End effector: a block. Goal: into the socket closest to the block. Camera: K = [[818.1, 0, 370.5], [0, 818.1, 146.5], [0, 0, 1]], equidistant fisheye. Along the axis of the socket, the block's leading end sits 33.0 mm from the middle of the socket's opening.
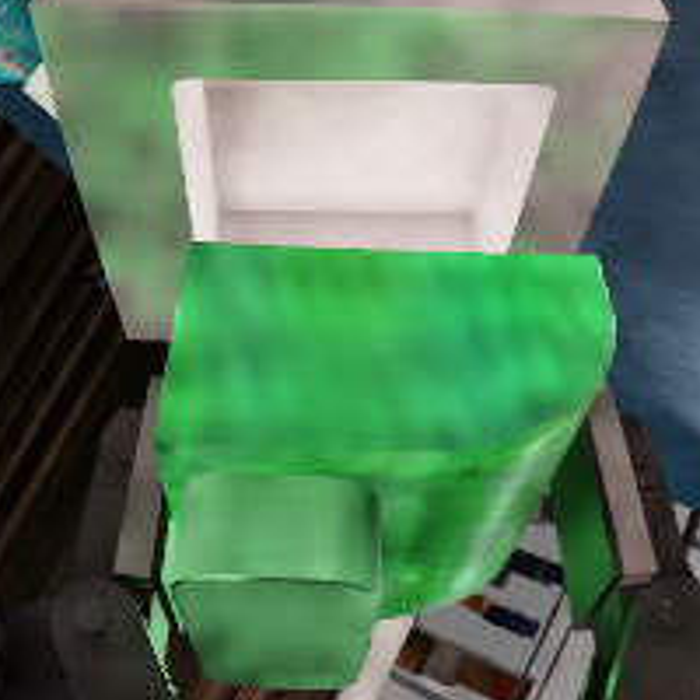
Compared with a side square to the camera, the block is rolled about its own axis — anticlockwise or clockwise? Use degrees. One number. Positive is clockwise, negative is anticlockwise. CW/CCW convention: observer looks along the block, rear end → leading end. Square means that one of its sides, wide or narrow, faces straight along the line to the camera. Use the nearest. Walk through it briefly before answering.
Across its leading end, its midline runs from (203, 367) to (550, 377)
Square to the camera, that would run from (205, 377) to (553, 367)
So it's rolled about 6° clockwise
=> 6

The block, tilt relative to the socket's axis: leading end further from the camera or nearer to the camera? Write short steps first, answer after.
If it were straight, the block would be seen about 63° from end-on
It's seen about 55° from end-on
Its rear end leans 63 - 55 = 8° nearer to the camera, so its leading end points further from the camera
=> Further

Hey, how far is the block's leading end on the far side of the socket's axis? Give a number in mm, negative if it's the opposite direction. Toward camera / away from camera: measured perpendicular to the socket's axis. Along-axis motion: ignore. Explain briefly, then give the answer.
Leading end at (379, 376), socket at (356, 215)
Gap along the axis ≈ 33.0 mm
Pushed straight in, it lands at (372, 227)
Its miss has a component of 12.6 px further from the camera
Scale that way ≈ 3.11 px/mm
Offset = 12.6 / 3.11 = 4.1 mm
=> 4.1

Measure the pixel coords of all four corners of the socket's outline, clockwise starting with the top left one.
(170, 77), (559, 86), (487, 310), (207, 308)

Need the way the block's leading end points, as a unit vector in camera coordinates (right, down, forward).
[-0.02, -0.63, 0.77]

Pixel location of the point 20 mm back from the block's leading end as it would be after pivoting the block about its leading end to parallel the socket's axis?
(385, 482)
